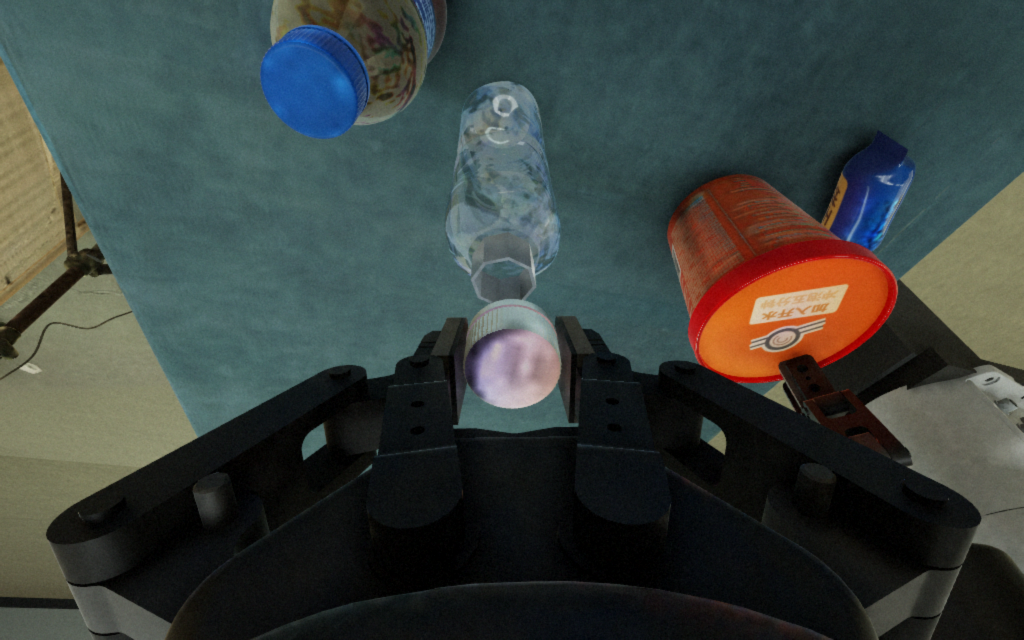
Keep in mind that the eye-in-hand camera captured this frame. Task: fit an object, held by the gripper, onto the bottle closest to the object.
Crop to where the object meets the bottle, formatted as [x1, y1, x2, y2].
[400, 200, 630, 430]
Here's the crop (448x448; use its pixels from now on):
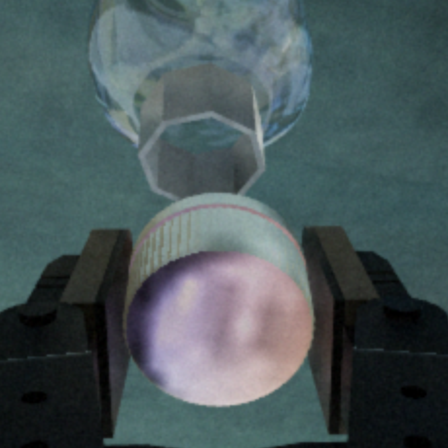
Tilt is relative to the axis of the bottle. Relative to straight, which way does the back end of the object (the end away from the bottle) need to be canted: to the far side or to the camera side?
Far side
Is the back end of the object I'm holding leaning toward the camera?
Yes.
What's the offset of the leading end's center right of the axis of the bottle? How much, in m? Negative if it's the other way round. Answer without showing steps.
0.003
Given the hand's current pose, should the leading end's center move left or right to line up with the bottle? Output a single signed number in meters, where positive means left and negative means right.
0.003
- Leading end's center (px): (217, 271)
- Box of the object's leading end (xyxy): [130, 192, 305, 344]
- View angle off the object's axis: 30 degrees
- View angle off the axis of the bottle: 41 degrees
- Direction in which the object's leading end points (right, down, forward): [-0.01, -0.46, 0.89]
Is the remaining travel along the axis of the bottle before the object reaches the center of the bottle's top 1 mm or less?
No
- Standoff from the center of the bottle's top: 0.031 m
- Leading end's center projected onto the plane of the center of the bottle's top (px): (214, 162)
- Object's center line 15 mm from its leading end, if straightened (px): (219, 337)
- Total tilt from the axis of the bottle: 18 degrees
